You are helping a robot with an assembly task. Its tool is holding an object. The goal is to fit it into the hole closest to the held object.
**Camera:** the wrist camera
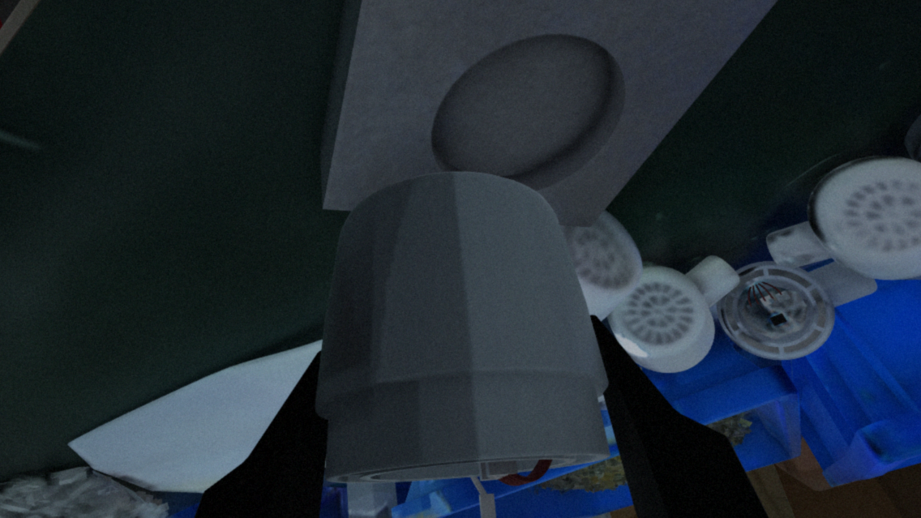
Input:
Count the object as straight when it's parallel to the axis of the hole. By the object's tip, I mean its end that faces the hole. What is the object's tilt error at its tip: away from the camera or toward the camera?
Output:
The tip is off by 5° toward the camera.
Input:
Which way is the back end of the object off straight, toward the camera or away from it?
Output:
Away from the camera, by 5°.
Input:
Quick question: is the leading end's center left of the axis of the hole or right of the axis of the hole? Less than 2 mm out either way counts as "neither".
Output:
left
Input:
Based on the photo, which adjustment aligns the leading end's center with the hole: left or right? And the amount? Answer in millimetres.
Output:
30 mm right
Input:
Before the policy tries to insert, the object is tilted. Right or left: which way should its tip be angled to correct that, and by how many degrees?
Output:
Left, 9 degrees
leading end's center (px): (448, 228)
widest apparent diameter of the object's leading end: 202 px
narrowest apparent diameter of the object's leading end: 104 px
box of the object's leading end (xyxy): [347, 166, 548, 271]
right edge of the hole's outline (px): (625, 91)
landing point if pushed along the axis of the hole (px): (427, 147)
